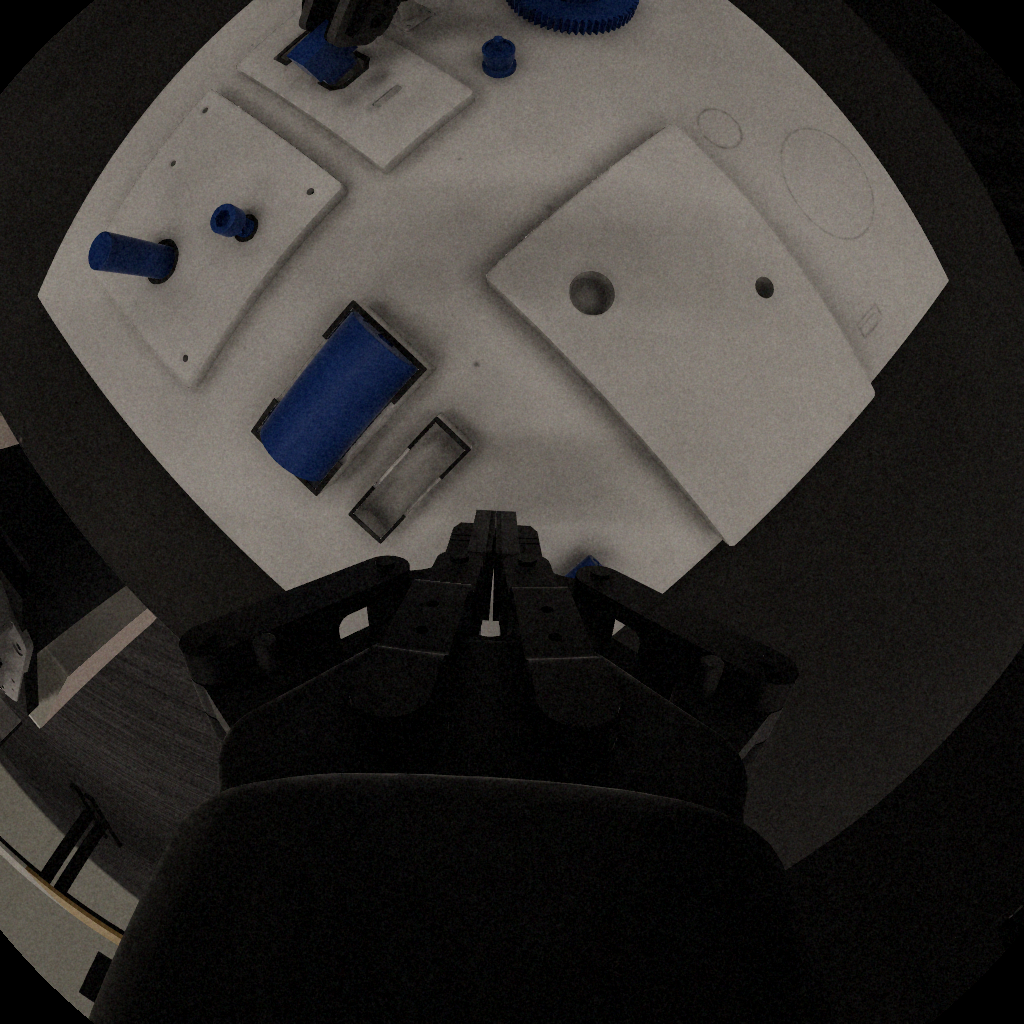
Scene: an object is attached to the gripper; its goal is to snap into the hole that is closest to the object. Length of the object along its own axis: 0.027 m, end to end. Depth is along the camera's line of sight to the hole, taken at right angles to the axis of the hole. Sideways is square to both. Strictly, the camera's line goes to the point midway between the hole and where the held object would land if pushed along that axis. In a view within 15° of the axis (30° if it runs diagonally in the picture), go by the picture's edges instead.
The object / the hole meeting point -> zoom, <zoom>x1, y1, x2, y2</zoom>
<zoom>280, 20, 380, 120</zoom>
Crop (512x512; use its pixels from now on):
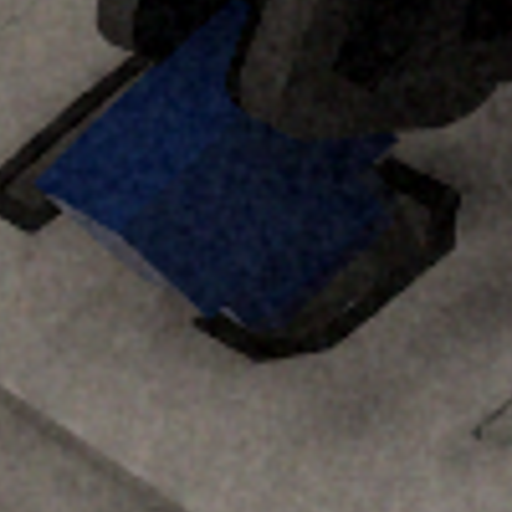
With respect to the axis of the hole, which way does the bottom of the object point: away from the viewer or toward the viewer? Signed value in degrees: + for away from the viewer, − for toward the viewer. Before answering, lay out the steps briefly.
Bottom at [311, 256]
20 mm back along its center line: [210, 149]
If it were straight, that would be at [234, 130]
The difference has a component of 3.6 px toward the viewer
At about 7.47 px/mm, that's 3.6 / 7.47 = 0.5 mm
Its top leans asin(0.5 / 20) = 1° that way, so its bottom points away from the viewer
=> +1
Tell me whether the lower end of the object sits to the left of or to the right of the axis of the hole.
left
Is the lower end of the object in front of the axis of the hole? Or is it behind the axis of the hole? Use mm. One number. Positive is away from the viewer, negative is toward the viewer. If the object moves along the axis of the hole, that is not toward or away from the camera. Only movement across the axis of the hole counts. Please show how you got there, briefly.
Bottom at [311, 256], hole at [338, 266]
Gap along the axis ≈ 4.0 mm
Pushed straight in, it lands at [326, 279]
Its miss has a component of 5.8 px toward the viewer
Scale that way ≈ 7.42 px/mm
Offset = 5.8 / 7.42 = 0.8 mm
=> -0.8
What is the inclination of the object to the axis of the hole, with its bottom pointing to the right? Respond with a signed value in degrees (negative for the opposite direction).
+6
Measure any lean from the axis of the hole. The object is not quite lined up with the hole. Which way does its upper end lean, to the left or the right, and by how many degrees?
To the left, 6°
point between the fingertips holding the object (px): [313, 2]
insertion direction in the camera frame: [-0.01, -0.31, 0.95]
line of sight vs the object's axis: 42°
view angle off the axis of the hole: 42°
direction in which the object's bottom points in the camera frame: [0.08, -0.38, 0.92]
